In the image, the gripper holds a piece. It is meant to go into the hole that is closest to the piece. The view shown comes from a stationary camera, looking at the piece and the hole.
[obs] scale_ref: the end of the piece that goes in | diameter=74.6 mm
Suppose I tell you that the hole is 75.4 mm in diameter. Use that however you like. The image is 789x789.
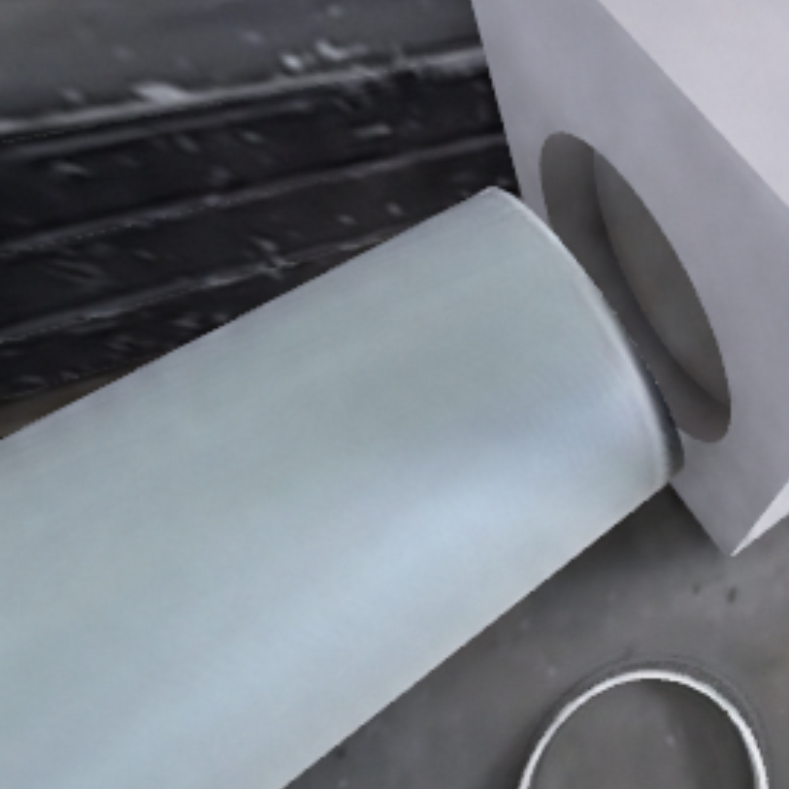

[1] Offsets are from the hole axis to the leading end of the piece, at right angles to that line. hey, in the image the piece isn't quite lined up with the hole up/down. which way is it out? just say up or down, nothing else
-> down
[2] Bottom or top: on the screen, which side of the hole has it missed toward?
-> bottom
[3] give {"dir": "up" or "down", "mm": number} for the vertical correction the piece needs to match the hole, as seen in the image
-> {"dir": "up", "mm": 2.8}
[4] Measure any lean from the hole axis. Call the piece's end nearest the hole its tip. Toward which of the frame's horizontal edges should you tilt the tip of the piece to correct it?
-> Toward the bottom edge
